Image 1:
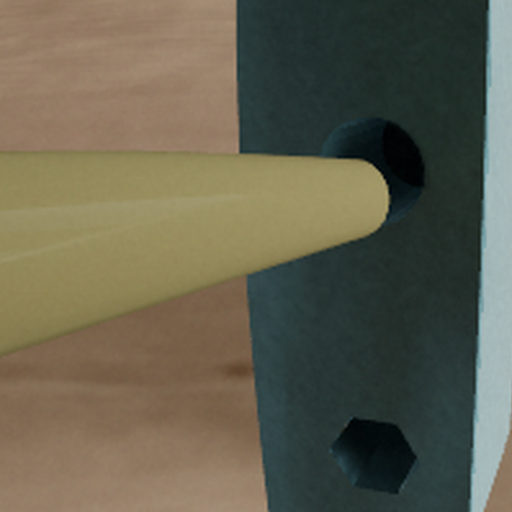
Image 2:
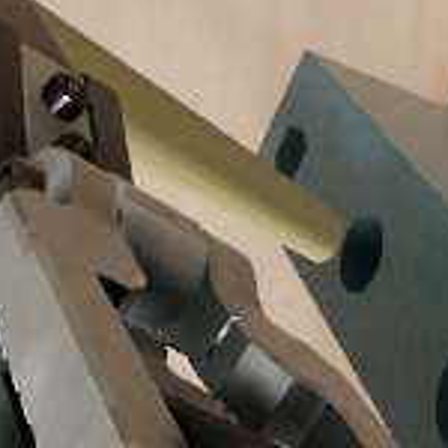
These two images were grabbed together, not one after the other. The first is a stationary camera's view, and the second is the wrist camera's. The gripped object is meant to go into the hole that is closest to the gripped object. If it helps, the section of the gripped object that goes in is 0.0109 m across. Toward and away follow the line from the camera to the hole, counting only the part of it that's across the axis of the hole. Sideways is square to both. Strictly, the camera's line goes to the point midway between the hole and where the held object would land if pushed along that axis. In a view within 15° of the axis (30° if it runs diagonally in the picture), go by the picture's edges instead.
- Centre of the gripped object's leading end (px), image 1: [354, 198]
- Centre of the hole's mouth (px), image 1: [370, 172]
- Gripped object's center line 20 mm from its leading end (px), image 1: [233, 214]
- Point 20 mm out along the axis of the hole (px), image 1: [298, 209]
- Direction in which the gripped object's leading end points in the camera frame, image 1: [0.43, -0.18, 0.88]
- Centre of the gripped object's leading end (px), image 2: [324, 236]
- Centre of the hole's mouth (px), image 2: [360, 252]
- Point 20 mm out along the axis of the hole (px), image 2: [256, 212]
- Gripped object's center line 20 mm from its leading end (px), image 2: [236, 182]
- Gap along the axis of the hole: 6 mm
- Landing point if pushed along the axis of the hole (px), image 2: [356, 248]
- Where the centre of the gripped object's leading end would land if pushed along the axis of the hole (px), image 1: [372, 188]
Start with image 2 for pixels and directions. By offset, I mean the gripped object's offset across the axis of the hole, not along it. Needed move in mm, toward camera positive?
2 mm
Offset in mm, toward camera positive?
-2 mm
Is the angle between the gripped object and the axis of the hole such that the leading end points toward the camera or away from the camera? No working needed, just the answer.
Away
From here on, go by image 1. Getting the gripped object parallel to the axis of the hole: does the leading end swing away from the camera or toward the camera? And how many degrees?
6 deg away
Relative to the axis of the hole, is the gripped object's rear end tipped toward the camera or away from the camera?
Away
